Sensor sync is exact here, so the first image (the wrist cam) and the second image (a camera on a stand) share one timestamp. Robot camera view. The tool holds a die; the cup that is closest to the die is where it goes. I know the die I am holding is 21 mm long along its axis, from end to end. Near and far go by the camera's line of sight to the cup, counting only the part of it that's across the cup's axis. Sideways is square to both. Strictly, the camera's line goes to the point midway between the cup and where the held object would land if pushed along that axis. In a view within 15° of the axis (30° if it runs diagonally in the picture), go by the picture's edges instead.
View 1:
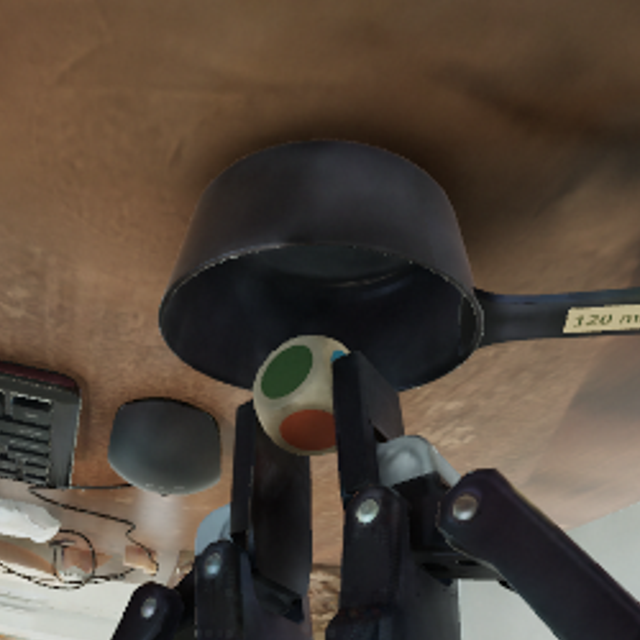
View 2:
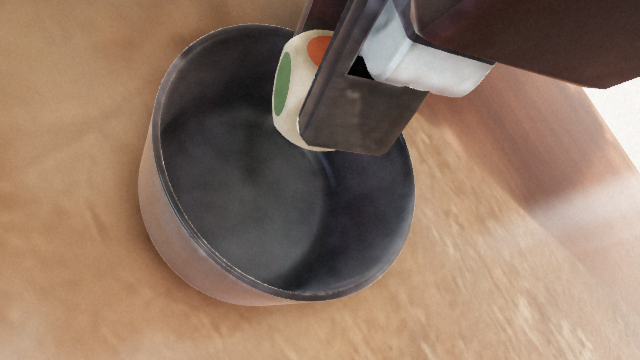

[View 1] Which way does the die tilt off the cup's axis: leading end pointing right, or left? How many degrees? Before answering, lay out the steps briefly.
Leading end at (312, 364)
20 mm back along its center line: (311, 426)
If it were straight, that would be at (309, 439)
The difference has a component of 2.1 px right
At about 4.31 px/mm, that's 2.1 / 4.31 = 0.5 mm
Its back end leans asin(0.5 / 20) = 1° that way, so its leading end points left
Final answer: left, 1°
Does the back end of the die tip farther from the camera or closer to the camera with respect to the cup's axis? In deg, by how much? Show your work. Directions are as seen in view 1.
If it were straight, the die would be seen about 63° from end-on
It's seen about 46° from end-on
Its back end leans 63 - 46 = 17° closer to the camera, so its leading end points farther from the camera
Final answer: closer, 17°
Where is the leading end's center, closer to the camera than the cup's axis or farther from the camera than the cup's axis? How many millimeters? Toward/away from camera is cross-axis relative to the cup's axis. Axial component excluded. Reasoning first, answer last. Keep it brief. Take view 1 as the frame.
View 1: leading end at (312, 364), cup at (319, 336)
View 2: leading end at (310, 122), cup at (304, 147)
Let g be the gap along the axis, d the offset away from view 1's camera, and s the offset to the right in view 1
s ≈ -1.5 mm
In view 1 it looks 7.1 mm out along the axis: 0.87 g + 0.48 d = 7.1
In view 2 it looks -3.9 mm across the axis (down is positive): 1.0 d - 0.09 s = -3.9
Solving: g = 10.4 mm, d = -4.0 mm
Final answer: closer, 4.0 mm
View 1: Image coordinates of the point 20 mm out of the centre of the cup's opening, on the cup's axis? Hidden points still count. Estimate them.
(316, 406)
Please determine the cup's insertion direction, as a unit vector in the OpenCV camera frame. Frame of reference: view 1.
[0.06, -0.85, 0.52]
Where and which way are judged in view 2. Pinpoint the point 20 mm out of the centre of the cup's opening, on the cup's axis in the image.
(345, 112)
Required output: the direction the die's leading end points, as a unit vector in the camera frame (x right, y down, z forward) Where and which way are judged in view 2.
[-0.31, 0.60, 0.74]
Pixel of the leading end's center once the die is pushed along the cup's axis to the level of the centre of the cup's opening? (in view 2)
(291, 140)
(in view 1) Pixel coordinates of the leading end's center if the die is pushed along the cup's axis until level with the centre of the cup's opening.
(314, 328)
